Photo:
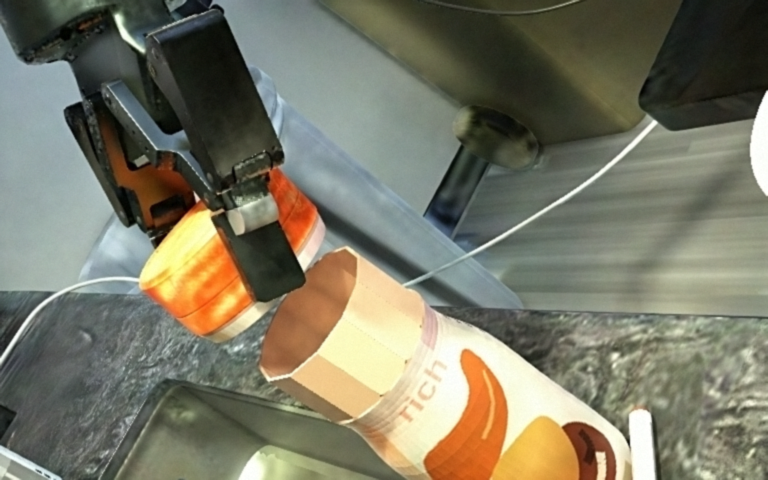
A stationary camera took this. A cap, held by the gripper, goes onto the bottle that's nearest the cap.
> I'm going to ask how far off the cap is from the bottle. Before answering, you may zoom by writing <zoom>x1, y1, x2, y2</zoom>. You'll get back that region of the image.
<zoom>180, 170, 440, 430</zoom>
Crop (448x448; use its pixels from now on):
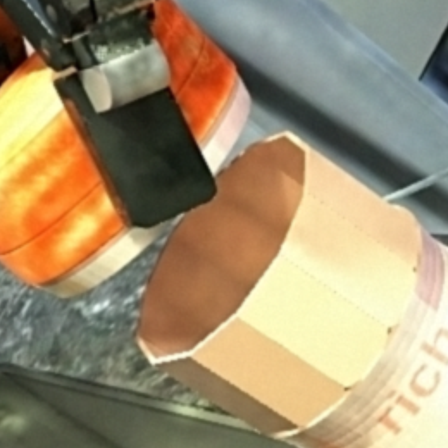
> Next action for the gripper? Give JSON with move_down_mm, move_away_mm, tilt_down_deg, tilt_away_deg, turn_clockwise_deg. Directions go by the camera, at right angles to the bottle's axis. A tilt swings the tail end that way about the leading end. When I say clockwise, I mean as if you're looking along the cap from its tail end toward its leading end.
{"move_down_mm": 1.2, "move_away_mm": -6.5, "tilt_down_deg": 9, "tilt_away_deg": -6, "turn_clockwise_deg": 0}
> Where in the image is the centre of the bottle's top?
(221, 244)
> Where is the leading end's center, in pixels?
(151, 191)
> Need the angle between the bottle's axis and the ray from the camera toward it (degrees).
67
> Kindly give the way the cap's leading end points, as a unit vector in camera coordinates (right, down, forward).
[0.68, 0.67, 0.29]
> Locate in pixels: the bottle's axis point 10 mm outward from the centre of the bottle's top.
(189, 222)
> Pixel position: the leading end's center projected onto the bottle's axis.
(156, 201)
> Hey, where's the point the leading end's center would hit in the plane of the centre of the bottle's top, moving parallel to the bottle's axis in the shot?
(215, 234)
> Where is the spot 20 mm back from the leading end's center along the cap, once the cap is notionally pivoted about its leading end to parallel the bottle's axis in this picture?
(84, 146)
